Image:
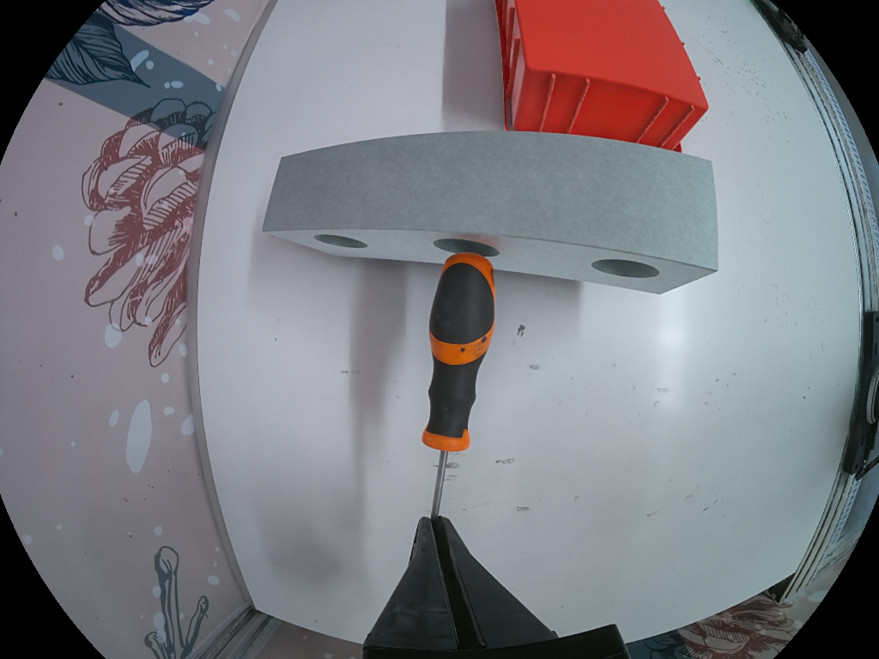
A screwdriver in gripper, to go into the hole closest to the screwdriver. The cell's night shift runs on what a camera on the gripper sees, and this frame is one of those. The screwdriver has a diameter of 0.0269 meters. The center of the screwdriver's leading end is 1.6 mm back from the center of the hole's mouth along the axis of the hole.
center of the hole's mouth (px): (466, 248)
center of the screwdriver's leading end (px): (470, 254)
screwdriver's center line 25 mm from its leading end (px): (463, 313)
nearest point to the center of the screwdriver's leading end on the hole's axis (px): (465, 252)
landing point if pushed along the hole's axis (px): (471, 251)
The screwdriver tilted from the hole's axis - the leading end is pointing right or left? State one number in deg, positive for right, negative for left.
-1
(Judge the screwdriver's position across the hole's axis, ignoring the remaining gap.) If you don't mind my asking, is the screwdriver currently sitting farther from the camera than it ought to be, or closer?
farther
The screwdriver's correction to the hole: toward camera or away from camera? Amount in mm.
Toward camera, 3.5 mm.
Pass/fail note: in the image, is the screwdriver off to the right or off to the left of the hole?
Off to the right
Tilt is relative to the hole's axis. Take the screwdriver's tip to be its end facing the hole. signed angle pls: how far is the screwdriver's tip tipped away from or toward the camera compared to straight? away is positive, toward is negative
+5°
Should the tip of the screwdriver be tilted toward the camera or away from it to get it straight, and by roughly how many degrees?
Toward the camera, 5°
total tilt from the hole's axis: 5°
